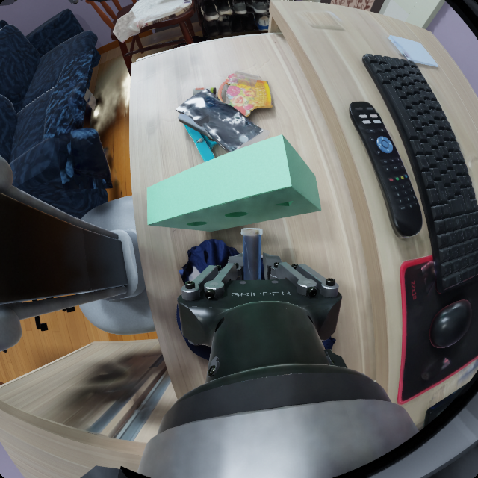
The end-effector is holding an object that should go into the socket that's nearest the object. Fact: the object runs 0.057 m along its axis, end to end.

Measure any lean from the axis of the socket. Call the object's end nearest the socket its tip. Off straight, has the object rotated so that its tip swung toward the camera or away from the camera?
Toward the camera
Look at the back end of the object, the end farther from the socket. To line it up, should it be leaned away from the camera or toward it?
Toward it
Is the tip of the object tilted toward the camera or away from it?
toward
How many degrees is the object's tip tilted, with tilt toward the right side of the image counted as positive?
7°
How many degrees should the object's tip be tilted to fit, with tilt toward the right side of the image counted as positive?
-7°
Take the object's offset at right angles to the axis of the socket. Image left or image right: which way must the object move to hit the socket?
Image left
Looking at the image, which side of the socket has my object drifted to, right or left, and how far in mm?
Right, 14 mm
